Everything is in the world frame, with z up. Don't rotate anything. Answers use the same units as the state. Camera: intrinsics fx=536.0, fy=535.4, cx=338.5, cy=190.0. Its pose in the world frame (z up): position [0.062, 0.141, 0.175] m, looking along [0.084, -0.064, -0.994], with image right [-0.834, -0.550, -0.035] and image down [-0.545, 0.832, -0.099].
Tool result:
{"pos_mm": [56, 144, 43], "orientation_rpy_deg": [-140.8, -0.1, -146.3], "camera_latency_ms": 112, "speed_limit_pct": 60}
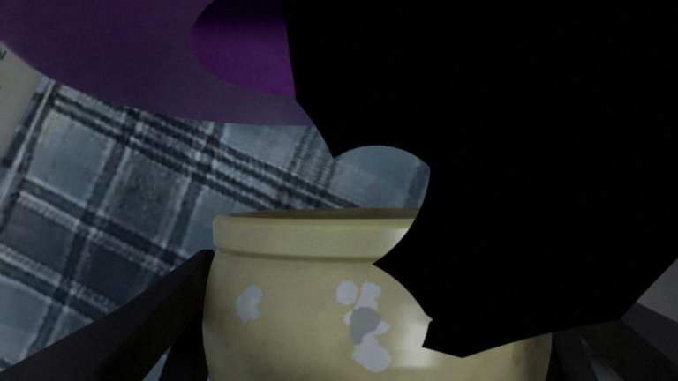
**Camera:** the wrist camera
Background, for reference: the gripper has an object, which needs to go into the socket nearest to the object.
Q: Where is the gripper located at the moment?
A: [56, 144, 43]
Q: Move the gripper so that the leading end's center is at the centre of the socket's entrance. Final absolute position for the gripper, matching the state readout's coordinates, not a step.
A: [73, 114, 56]
